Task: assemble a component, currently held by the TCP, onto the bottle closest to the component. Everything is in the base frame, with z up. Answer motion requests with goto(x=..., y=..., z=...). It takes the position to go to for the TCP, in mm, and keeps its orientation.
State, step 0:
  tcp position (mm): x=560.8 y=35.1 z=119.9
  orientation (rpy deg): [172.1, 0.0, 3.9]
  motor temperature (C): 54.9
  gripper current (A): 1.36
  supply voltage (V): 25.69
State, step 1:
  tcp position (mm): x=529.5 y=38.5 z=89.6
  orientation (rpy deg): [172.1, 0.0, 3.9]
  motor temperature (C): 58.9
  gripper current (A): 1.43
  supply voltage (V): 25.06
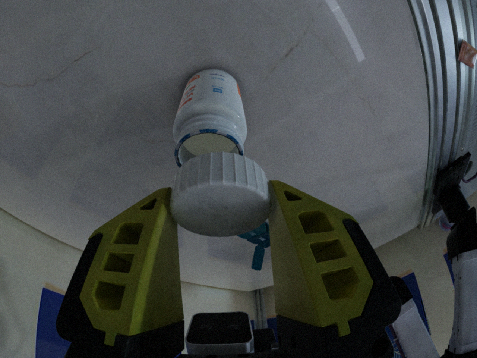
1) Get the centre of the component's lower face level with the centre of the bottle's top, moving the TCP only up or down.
goto(x=529.5, y=38.5, z=70.5)
